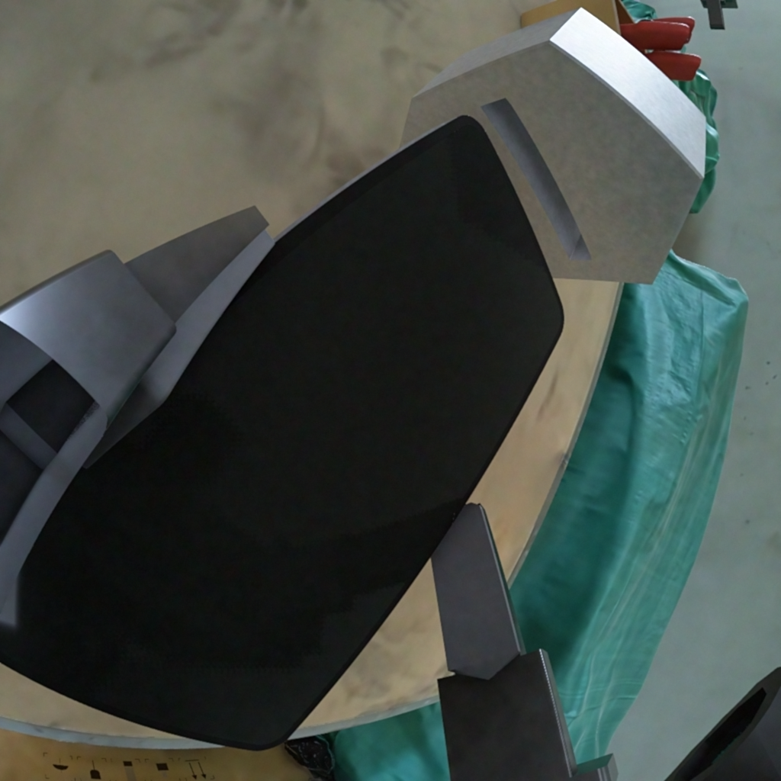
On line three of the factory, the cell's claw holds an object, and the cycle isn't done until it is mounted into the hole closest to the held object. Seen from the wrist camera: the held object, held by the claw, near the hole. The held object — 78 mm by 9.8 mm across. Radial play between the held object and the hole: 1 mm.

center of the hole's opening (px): (545, 188)
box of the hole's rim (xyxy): [479, 97, 592, 260]
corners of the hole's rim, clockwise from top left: (479, 106), (506, 97), (592, 260), (569, 259)
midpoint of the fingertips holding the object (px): (370, 419)
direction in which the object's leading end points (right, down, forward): [0.57, -0.73, 0.38]
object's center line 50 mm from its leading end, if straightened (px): (443, 354)
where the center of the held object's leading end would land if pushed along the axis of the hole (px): (551, 164)
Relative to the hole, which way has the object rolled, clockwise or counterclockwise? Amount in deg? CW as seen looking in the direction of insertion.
counterclockwise, 1.4°
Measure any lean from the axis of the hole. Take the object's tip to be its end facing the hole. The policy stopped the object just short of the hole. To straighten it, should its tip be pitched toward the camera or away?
Its tip should be pitched toward the camera.
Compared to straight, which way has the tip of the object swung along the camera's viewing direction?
Away from the camera
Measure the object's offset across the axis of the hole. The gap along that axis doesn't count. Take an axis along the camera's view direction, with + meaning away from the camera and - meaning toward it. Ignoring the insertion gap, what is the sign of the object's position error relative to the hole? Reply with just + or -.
-
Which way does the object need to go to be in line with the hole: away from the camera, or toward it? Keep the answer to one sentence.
It needs to go away from the camera.
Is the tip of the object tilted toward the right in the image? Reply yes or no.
yes
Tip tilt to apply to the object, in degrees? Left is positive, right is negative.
+5.2°
